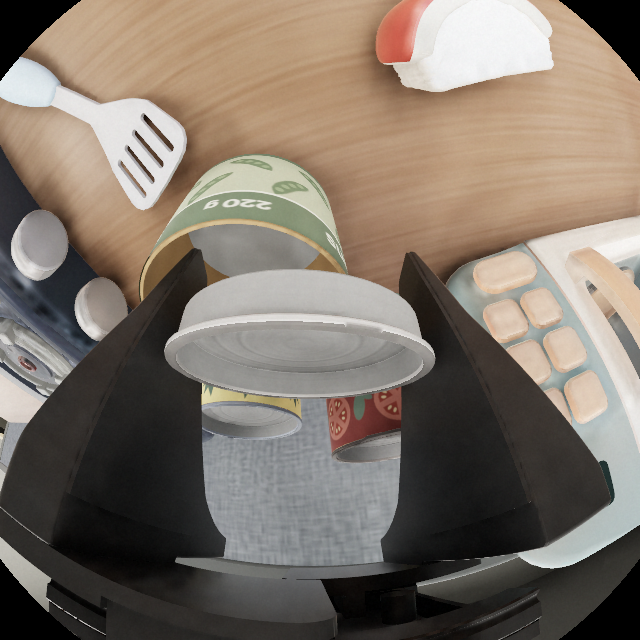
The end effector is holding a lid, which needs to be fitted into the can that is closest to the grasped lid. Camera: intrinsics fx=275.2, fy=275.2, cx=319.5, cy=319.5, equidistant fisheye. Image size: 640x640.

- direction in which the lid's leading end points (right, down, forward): [0.00, -0.90, 0.43]
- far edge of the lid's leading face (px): (290, 367)
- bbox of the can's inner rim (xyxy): [143, 223, 347, 369]
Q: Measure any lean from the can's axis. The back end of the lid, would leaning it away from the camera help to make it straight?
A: No
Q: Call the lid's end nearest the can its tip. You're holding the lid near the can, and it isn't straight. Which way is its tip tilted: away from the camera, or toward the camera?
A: toward
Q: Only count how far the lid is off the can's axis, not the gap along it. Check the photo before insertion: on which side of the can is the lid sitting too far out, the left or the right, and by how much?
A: The right, 15.6 mm
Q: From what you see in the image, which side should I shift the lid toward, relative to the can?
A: The left
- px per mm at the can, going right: 3.4
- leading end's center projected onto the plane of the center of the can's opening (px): (298, 309)
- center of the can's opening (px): (243, 317)
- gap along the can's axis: 9.4 mm
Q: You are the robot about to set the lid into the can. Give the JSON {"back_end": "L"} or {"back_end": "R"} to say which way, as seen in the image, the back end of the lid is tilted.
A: {"back_end": "L"}
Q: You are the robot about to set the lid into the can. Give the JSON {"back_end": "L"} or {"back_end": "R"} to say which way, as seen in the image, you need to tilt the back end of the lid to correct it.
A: {"back_end": "R"}
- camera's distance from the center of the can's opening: 8.0 cm
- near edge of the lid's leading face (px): (320, 268)
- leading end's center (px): (299, 336)
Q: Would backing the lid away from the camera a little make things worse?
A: No
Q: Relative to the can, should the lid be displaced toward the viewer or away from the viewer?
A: Away from the viewer
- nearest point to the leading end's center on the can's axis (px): (239, 343)
